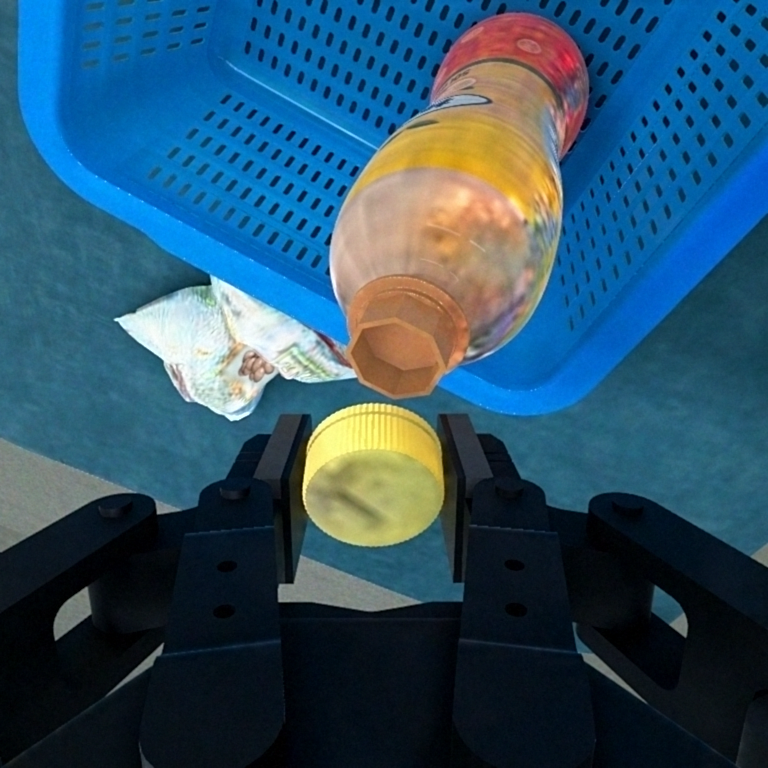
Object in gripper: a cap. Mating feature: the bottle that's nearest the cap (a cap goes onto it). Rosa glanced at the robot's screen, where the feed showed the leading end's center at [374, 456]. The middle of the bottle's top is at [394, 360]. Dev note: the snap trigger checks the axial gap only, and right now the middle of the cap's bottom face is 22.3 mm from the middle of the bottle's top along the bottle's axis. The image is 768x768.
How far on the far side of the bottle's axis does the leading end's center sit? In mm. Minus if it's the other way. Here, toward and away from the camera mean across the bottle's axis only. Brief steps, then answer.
Leading end at [374, 456], bottle at [394, 360]
Gap along the axis ≈ 22.3 mm
Pushed straight on, it lands at [398, 393]
Its miss has a component of 29.1 px away from the camera
Scale that way ≈ 3.04 px/mm
Offset = 29.1 / 3.04 = 9.6 mm
Final answer: +9.6
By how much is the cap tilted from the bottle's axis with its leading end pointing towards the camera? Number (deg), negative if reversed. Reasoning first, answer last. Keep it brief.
Leading end at [374, 456]
10 mm back along its center line: [374, 488]
If it were straight, that would be at [361, 489]
The difference has a component of 4.8 px towards the camera
At about 2.95 px/mm, that's 4.8 / 2.95 = 1.6 mm
Its back end leans asin(1.6 / 10) = 9° that way, so its leading end points away from the camera
Final answer: -9
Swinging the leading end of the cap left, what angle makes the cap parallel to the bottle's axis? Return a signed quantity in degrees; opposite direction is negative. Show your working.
Leading end at [374, 456]
10 mm back along its center line: [374, 488]
If it were straight, that would be at [361, 489]
The difference has a component of 11.1 px right
At about 4.69 px/mm, that's 11.1 / 4.69 = 2.4 mm
Its back end leans asin(2.4 / 10) = 14° that way, so its leading end points left
Final answer: -14
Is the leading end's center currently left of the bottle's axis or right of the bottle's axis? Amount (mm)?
3.9 mm right
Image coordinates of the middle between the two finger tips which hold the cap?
[374, 463]
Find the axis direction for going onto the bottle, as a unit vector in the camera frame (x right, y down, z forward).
[0.26, -0.63, 0.73]
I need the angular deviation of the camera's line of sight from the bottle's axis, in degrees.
41
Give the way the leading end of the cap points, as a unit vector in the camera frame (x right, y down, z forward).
[-0.01, -0.58, 0.82]
